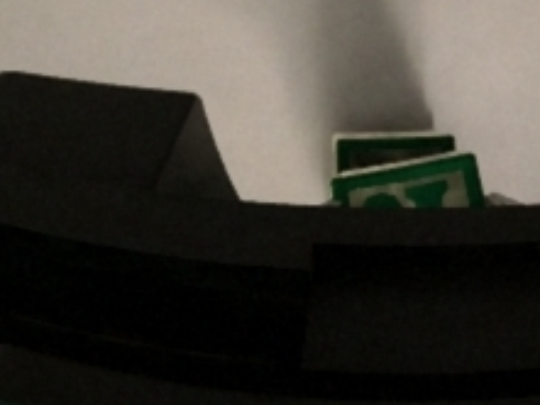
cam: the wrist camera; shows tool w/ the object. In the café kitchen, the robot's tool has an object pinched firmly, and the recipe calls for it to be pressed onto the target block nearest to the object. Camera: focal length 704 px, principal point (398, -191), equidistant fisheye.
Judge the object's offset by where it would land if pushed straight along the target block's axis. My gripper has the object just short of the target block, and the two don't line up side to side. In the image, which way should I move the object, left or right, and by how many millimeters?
Left, 3.5 mm
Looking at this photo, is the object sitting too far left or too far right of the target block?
It's sitting too far right.
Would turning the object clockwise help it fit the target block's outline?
Yes.
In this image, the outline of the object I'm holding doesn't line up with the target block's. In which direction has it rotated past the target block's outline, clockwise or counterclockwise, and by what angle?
Counterclockwise, 9°.
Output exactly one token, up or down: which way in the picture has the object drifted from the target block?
down
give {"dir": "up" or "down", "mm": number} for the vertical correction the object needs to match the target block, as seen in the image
{"dir": "up", "mm": 5.8}
